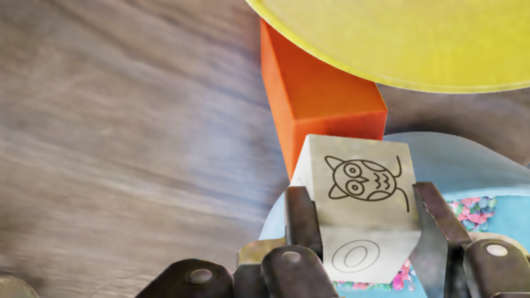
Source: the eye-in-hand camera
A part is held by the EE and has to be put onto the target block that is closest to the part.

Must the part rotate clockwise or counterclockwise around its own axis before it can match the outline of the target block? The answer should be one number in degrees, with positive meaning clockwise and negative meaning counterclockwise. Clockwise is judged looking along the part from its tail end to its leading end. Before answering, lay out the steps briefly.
Across its leading end, its midline runs from [295, 164] to [392, 172]
Matched to the target block, that would run from [294, 169] to [393, 167]
So it's rolled about 9° clockwise
So: -9

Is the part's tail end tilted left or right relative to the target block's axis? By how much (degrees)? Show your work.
Leading end at [344, 168]
20 mm back along its center line: [351, 226]
If it were straight, that would be at [362, 220]
The difference has a component of 12.6 px left
At about 3.63 px/mm, that's 12.6 / 3.63 = 3.5 mm
Its tail end leans asin(3.5 / 20) = 10° that way, so its leading end points right
So: left, 10°

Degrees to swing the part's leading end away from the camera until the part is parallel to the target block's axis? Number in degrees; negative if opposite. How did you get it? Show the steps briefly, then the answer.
Leading end at [344, 168]
20 mm back along its center line: [351, 226]
If it were straight, that would be at [362, 220]
The difference has a component of 2.7 px farther from the camera
At about 2.13 px/mm, that's 2.7 / 2.13 = 1.3 mm
Its tail end leans asin(1.3 / 20) = 4° that way, so its leading end points closer to the camera
So: 4

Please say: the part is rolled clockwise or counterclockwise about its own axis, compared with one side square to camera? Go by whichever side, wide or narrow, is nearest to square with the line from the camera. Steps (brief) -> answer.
Across its leading end, its midline runs from [295, 164] to [392, 172]
Square to the camera, that would run from [295, 174] to [394, 162]
So it's rolled about 19° clockwise
So: clockwise

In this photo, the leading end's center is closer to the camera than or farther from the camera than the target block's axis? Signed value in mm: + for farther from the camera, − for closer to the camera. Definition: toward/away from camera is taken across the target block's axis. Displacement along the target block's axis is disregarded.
0.8

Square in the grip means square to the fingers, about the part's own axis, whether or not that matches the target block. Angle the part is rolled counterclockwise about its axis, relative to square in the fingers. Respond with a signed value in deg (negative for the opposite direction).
-9

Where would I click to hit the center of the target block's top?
[337, 150]

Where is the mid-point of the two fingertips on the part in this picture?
[355, 216]

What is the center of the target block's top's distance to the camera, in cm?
18.9 cm

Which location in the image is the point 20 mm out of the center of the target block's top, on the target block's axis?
[355, 199]

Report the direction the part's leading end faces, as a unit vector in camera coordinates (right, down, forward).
[-0.02, -0.78, 0.63]

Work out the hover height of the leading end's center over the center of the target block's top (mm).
7.1 mm

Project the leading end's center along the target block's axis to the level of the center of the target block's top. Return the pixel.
[338, 152]

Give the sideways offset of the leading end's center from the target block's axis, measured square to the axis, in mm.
0.8 mm
